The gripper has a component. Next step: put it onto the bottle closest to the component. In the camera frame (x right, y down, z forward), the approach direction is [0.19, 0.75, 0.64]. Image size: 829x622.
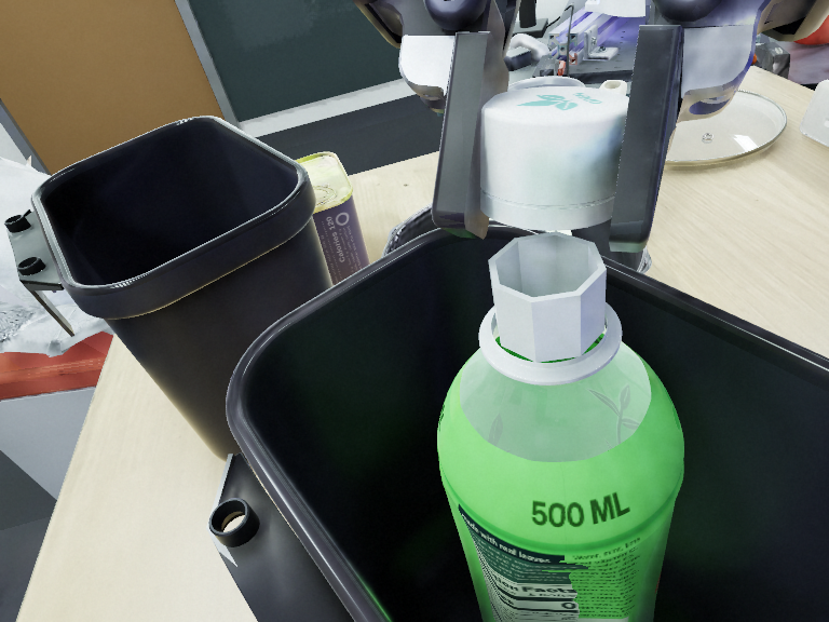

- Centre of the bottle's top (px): [544, 264]
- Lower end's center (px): [548, 202]

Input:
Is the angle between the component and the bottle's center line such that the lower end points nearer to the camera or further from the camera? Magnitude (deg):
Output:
Nearer, 9.5 deg
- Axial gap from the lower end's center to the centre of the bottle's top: 8.4 mm
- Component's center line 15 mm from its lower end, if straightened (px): [545, 136]

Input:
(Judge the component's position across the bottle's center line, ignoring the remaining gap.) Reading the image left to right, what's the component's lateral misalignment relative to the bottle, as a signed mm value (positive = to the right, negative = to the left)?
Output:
+1.4 mm

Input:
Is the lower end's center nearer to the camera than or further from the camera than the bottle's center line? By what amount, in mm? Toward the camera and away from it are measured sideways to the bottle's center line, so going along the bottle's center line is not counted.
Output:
Further, 10.5 mm

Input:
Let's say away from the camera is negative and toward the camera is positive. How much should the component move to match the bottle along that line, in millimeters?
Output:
+10.5 mm
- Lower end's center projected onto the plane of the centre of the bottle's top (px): [550, 235]
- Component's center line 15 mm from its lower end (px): [553, 131]
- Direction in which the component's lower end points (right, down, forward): [0.06, 0.85, 0.53]

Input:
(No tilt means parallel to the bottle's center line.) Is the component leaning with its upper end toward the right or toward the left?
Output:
Its upper end is leaning toward the right.

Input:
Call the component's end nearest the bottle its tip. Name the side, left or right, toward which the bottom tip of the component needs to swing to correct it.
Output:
right
